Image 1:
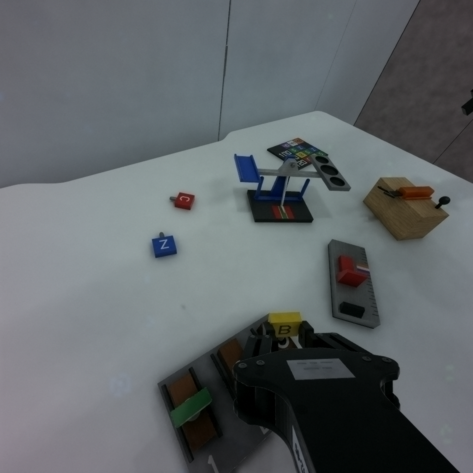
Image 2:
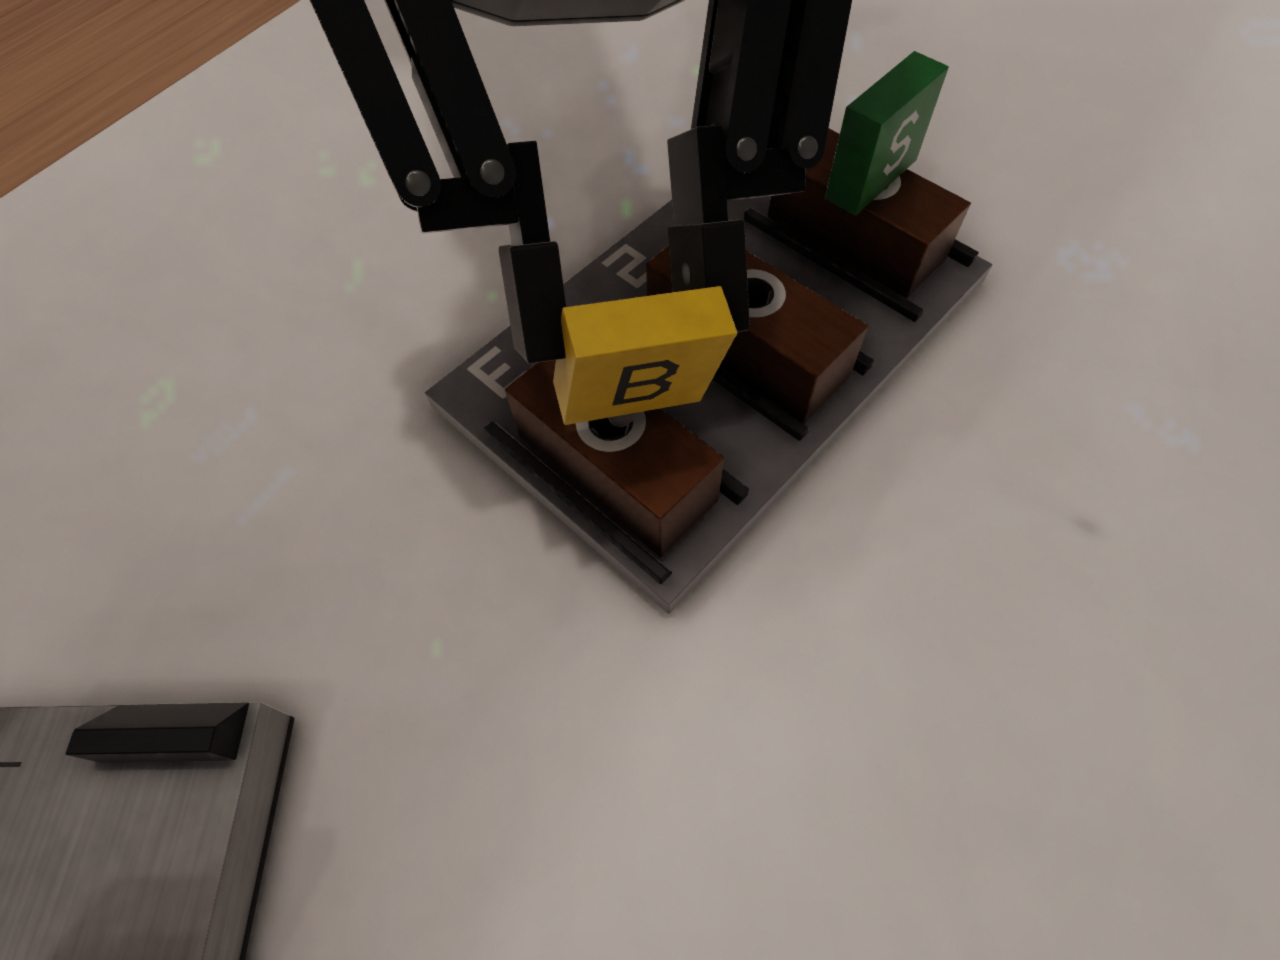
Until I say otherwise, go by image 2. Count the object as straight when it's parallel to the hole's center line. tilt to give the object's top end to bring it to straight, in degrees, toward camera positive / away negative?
-10°
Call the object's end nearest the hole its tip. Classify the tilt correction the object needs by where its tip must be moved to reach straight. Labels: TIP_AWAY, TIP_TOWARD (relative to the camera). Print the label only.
TIP_TOWARD
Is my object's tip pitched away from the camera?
Yes.
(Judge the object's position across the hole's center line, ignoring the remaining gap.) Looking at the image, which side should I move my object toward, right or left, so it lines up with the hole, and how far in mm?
Left, 1.8 mm
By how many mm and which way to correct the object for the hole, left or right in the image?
1.8 mm left
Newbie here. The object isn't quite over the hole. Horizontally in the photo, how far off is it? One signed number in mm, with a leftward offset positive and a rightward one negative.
-1.8 mm
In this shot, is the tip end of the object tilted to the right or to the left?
It's tilted to the left.
